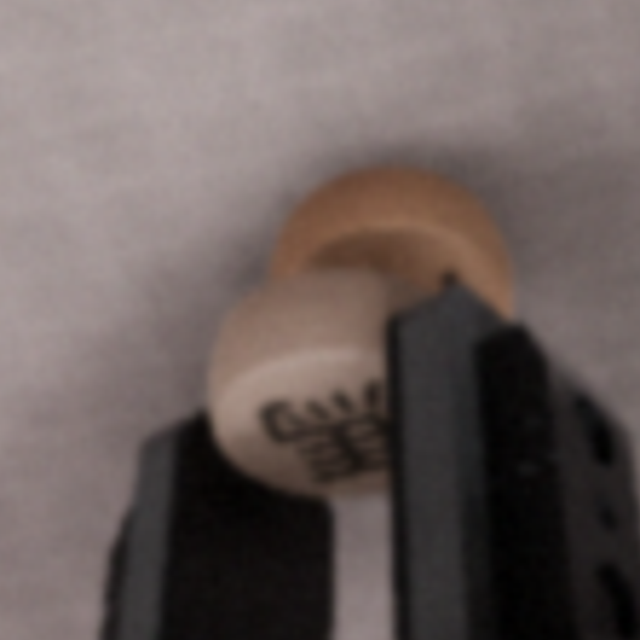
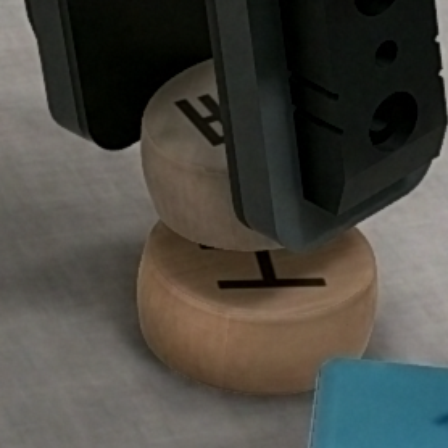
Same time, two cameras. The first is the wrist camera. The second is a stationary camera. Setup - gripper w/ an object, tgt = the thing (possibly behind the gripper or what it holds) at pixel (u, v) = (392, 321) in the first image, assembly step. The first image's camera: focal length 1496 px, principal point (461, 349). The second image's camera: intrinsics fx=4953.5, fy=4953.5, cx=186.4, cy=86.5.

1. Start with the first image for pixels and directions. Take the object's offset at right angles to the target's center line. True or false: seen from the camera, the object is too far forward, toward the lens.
True

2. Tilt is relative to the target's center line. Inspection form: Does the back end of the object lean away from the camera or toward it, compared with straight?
The back end leans 10.9° away from the camera.

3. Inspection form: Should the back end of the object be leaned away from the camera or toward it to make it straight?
The back end should be leaned 10.9° toward the camera.

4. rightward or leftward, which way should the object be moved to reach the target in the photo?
rightward

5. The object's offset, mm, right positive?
-5.1 mm
